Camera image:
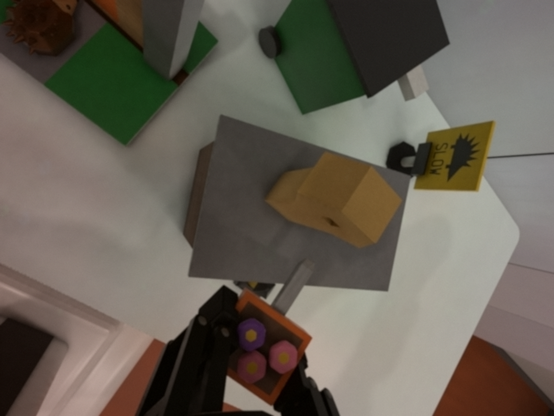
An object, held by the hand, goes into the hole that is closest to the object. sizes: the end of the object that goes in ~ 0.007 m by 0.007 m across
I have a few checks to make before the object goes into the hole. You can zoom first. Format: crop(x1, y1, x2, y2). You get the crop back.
crop(240, 180, 380, 320)
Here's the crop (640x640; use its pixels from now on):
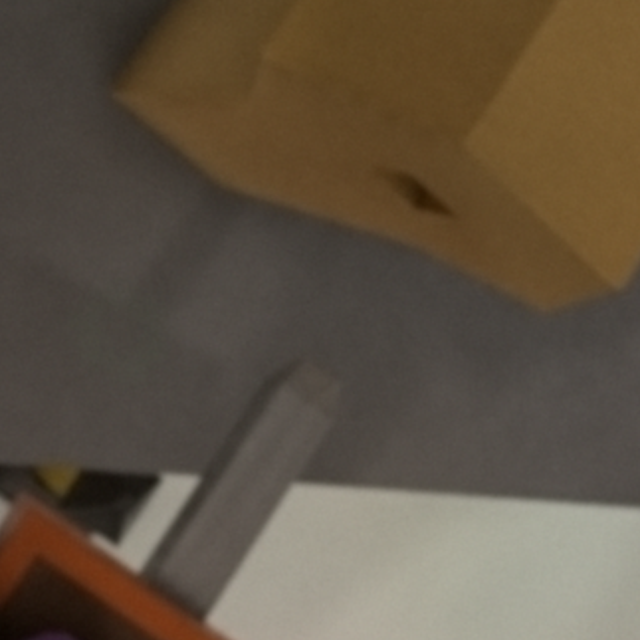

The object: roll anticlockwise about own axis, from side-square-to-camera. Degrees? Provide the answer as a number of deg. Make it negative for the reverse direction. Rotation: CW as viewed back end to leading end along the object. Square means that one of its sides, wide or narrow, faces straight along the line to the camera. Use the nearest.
-14

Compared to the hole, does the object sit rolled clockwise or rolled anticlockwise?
Anticlockwise

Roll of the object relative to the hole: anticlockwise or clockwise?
Anticlockwise
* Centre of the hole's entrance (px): [413, 192]
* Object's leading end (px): [318, 369]
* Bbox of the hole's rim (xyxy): [367, 165, 461, 219]
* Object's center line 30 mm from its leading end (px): [157, 616]
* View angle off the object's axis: 82°
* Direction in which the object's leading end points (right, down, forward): [0.57, -0.79, 0.22]
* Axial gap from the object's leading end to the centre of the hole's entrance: 22.0 mm
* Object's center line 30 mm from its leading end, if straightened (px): [157, 614]
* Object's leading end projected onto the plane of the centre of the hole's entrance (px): [428, 201]
